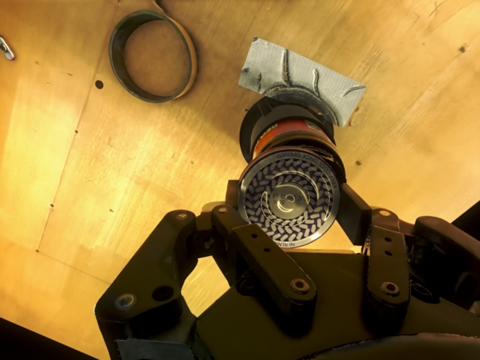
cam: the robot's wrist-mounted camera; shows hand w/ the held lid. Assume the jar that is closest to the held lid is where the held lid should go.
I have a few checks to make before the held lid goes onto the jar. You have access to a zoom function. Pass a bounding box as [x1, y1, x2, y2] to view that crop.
[160, 120, 370, 330]
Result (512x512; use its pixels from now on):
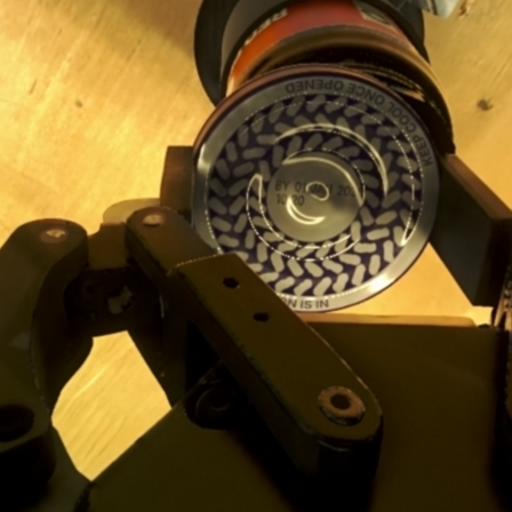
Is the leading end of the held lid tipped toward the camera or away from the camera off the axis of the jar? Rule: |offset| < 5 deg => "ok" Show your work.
If it were straight, the held lid would be seen about 29° from end-on
It's seen about 21° from end-on
Its rear end leans 29 - 21 = 8° toward the camera, so its leading end points away from the camera
Answer: away
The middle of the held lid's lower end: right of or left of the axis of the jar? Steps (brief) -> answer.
Leading end at x=308, y=187, jar at x=346, y=181
Gap along the axis ≈ 7.3 mm
Pushed straight on, it lands at x=306, y=174
Its miss has a component of 37.7 px left
Scale that way ≈ 3.69 px/mm
Offset = 37.7 / 3.69 = 10.2 mm
Answer: left
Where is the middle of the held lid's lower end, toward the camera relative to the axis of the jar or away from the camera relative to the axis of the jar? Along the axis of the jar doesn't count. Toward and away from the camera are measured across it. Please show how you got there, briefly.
Leading end at x=308, y=187, jar at x=346, y=181
Gap along the axis ≈ 7.3 mm
Pushed straight on, it lands at x=306, y=174
Its miss has a component of 14.7 px toward the camera
Scale that way ≈ 3.19 px/mm
Offset = 14.7 / 3.19 = 4.6 mm
Answer: toward
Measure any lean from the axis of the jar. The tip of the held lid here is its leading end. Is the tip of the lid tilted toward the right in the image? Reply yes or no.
no
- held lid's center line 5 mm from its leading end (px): x=311, y=193
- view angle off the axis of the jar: 29 deg
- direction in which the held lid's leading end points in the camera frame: [0.00, -0.25, 0.97]
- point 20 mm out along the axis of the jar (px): x=356, y=220
